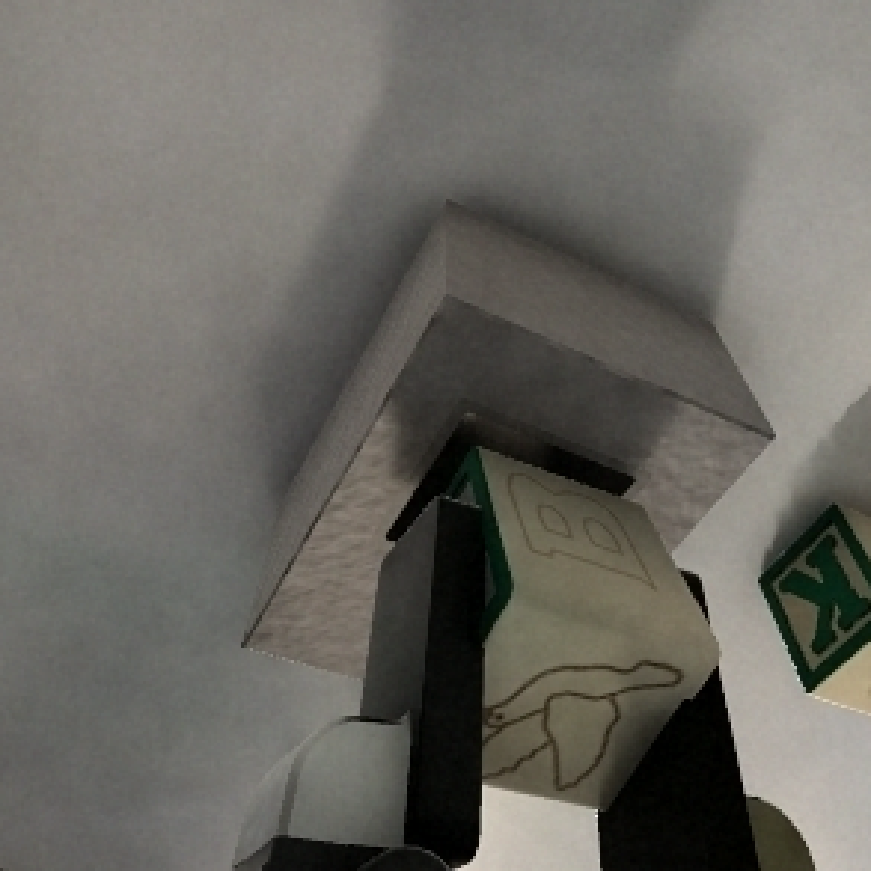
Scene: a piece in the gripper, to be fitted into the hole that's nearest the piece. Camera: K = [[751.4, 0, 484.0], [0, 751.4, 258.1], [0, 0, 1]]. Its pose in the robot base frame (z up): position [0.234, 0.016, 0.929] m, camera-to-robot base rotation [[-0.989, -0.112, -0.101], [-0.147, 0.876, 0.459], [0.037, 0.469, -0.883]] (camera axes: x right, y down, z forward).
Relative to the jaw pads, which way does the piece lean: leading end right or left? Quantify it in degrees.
0 deg
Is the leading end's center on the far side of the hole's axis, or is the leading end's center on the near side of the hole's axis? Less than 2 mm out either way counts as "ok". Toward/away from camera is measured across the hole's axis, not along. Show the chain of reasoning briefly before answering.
Leading end at (515, 545), hole at (508, 509)
Gap along the axis ≈ 7.4 mm
Pushed straight in, it lands at (512, 509)
Its miss has a component of 0.5 px to the far side
Scale that way ≈ 4.34 px/mm
Offset = 0.5 / 4.34 = 0.1 mm
Answer: ok
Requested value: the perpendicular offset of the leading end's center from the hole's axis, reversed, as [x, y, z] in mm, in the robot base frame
[0.7, 0.0, 0.0]
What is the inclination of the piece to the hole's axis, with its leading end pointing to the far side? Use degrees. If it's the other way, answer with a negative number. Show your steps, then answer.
If it were straight, the piece would be seen about 49° from end-on
It's seen about 43° from end-on
Its rear end leans 49 - 43 = 6° to the near side, so its leading end points to the far side
Answer: 6
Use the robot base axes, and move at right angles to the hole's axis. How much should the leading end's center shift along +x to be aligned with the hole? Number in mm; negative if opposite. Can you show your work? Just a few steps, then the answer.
Move right ≈ -0.7 mm, along [-0.97, -0.23, 0.00]
Move to the far side ≈ -0.1 mm, along [-0.23, 0.97, 0.00]
x: -0.7 × -0.97 + -0.1 × -0.23 = 0.7 mm
Answer: 0.7
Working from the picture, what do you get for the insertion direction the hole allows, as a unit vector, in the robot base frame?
[0.00, 0.00, -1.00]
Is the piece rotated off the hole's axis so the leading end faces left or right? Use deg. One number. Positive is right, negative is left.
-8
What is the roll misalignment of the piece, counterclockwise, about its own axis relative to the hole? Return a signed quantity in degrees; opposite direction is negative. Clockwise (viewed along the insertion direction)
-1
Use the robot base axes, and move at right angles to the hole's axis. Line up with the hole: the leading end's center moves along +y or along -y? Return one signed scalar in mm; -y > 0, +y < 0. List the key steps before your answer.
Move right ≈ -0.7 mm, along [-0.97, -0.23, 0.00]
Move to the far side ≈ -0.1 mm, along [-0.23, 0.97, 0.00]
y: -0.7 × -0.23 + -0.1 × 0.97 = 0.1 mm
Answer: -0.1
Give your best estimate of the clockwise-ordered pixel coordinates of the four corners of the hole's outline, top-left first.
(466, 411), (637, 478), (544, 592), (383, 539)
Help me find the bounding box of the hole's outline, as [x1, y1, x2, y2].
[383, 411, 637, 592]
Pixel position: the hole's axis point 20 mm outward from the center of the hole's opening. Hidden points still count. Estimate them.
(517, 615)
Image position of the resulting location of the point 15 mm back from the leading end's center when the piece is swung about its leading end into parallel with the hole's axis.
(523, 631)
